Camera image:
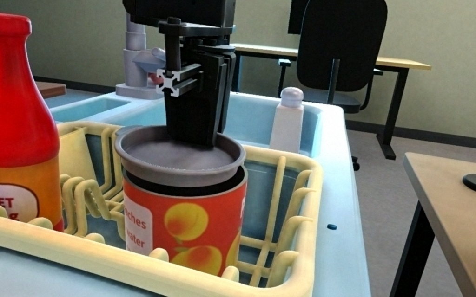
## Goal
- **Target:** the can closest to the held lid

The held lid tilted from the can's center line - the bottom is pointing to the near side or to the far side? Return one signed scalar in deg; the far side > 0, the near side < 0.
+1

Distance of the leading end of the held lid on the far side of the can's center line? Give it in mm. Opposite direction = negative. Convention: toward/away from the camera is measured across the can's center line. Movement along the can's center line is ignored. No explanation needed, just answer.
+2

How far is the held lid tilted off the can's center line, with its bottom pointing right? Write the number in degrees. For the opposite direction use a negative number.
-3

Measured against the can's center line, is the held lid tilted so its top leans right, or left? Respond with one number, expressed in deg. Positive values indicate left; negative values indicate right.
-3

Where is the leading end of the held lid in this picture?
(181, 160)

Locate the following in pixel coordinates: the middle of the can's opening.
(187, 169)

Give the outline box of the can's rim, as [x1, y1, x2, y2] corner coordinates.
[126, 149, 244, 196]

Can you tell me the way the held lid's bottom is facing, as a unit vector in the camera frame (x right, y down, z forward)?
[-0.15, 0.93, 0.34]

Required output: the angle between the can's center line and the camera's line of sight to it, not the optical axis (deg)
66°

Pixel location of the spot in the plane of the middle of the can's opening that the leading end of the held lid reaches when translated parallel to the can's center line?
(181, 167)

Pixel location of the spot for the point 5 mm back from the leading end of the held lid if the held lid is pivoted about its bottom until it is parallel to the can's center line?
(181, 151)
